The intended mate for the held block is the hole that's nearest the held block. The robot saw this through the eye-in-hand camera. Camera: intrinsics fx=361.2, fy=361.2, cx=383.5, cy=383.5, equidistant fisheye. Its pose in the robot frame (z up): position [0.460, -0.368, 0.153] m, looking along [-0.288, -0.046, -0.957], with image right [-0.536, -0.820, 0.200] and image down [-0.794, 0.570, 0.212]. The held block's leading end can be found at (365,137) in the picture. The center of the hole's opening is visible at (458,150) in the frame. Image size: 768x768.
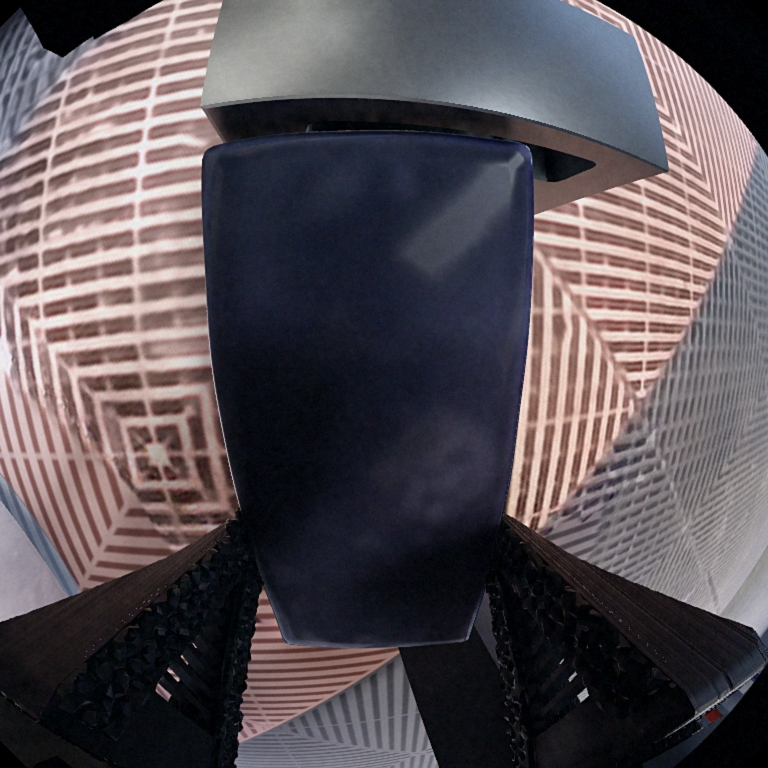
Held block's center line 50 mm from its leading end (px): (367,374)
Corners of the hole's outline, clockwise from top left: (304,121), (601,164), (555,183), (308,160)
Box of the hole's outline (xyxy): [304, 121, 601, 183]
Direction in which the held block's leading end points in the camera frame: [-0.01, -0.95, -0.32]
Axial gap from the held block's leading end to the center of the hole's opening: 2.8 mm
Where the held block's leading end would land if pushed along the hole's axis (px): (365,125)

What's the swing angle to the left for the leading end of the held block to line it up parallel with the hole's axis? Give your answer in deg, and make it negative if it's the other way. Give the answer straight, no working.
1

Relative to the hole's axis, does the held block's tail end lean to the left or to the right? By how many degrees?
Left, 1°

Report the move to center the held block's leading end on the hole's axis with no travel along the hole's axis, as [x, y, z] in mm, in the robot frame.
[-12.5, -19.9, -7.6]

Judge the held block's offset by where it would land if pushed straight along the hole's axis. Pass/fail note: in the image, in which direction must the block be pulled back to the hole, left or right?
Right

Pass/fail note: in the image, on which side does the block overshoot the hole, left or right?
Left

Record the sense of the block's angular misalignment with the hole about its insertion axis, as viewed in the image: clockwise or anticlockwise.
anticlockwise

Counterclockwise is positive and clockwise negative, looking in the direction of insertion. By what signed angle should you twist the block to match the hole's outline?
-8°

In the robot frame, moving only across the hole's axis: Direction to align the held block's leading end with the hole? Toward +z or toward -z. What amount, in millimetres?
-z, 7.6 mm

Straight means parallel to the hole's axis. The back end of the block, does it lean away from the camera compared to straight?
Yes

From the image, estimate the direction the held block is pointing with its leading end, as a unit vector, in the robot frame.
[0.85, -0.52, 0.10]

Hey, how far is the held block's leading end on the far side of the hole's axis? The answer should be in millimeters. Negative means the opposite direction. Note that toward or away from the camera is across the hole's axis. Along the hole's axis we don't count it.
-14.2
